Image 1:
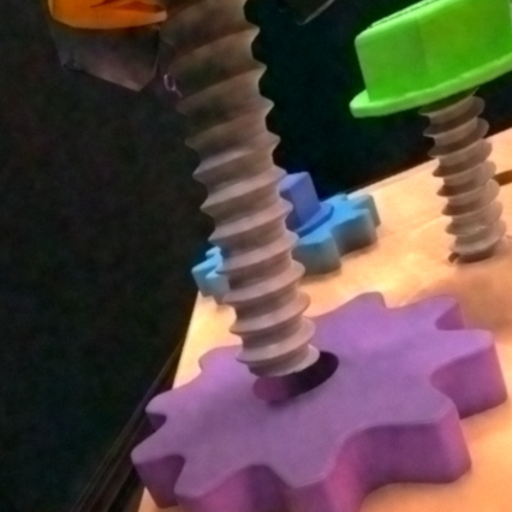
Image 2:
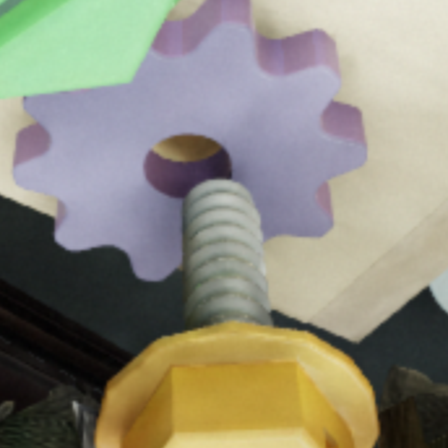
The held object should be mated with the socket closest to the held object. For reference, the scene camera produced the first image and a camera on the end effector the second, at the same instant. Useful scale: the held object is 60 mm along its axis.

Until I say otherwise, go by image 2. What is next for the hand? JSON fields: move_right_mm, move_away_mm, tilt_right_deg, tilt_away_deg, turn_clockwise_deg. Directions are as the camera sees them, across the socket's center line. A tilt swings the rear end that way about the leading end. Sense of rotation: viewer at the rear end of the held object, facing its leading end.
{"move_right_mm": -4.4, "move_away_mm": -3.6, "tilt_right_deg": -1, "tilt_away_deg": 11, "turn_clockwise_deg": 0}
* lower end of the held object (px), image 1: (281, 362)
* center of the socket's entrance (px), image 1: (294, 374)
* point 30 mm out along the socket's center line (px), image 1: (215, 180)
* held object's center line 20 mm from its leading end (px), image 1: (250, 216)
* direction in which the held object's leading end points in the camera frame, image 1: [0.24, 0.92, 0.31]
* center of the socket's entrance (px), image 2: (187, 168)
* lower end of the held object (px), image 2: (217, 206)
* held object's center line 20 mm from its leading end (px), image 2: (222, 287)
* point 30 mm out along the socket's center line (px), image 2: (189, 319)
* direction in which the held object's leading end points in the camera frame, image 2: [0.03, -0.64, 0.77]
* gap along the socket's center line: 4.9 mm
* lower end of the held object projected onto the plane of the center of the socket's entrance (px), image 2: (216, 184)
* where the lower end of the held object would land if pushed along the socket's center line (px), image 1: (293, 392)
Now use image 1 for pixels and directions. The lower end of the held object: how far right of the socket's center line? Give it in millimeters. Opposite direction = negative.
-1.1
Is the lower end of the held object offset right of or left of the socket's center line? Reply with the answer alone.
left
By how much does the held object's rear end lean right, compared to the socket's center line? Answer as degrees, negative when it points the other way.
10
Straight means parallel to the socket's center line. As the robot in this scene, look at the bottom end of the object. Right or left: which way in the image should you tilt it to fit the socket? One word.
right
